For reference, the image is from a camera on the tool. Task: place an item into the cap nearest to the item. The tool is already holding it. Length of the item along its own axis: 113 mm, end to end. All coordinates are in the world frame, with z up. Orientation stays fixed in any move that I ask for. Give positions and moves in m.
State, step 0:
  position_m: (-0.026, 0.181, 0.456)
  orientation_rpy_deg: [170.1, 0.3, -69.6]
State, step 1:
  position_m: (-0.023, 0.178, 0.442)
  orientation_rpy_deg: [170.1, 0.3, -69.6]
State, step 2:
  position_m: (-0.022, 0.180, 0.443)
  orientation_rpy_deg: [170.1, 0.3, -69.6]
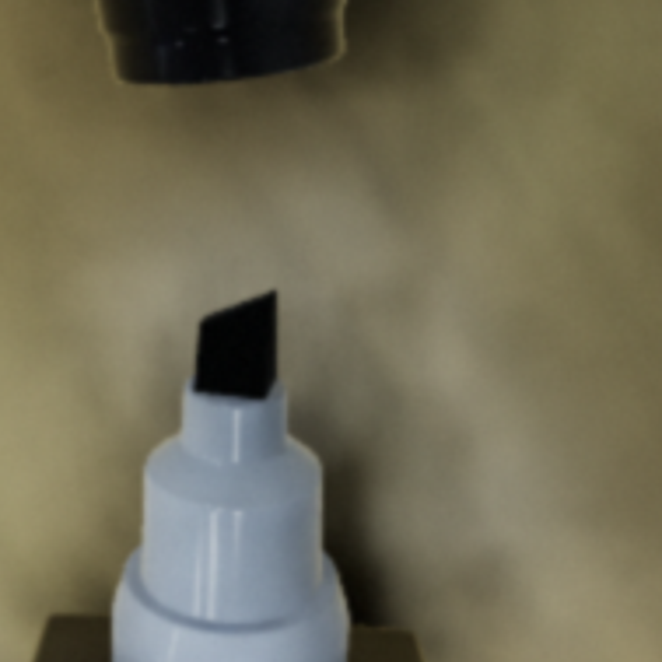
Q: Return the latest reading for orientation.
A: [170.1, 0.3, -69.6]
